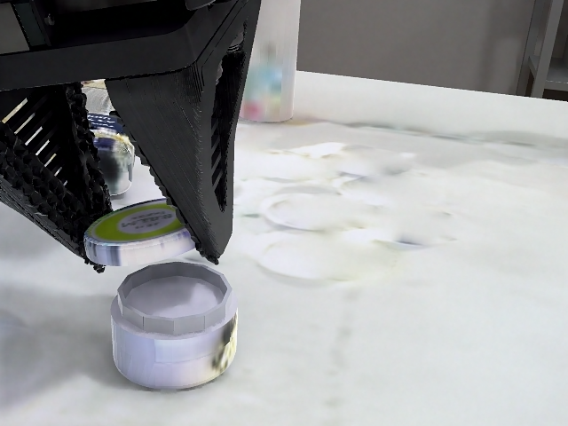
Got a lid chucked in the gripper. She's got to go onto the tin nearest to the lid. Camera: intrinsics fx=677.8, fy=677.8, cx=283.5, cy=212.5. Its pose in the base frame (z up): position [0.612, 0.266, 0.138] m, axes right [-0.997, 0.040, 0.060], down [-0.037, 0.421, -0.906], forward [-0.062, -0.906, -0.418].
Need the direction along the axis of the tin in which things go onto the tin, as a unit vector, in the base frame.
[0.00, 0.00, -1.00]
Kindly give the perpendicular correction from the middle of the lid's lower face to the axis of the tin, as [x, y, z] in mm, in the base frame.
[-7.9, 10.2, 0.0]
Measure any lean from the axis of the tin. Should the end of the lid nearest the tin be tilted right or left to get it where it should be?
left
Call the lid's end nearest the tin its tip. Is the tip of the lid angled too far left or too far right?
Too far right
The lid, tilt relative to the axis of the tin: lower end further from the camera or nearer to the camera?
Nearer
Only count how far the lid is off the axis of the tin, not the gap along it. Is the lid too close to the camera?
No.
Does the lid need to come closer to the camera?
Yes.
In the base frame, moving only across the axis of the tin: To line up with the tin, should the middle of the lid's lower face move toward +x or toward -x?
-x
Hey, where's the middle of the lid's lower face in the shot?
[153, 238]
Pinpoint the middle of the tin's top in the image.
[175, 288]
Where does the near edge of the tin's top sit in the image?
[176, 320]
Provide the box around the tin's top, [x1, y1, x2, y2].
[118, 261, 231, 320]
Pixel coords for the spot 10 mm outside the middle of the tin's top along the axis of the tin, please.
[174, 260]
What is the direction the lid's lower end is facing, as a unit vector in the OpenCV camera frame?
[0.14, 0.93, 0.35]
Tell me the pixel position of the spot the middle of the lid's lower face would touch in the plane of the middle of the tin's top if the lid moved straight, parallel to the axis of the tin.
[154, 271]
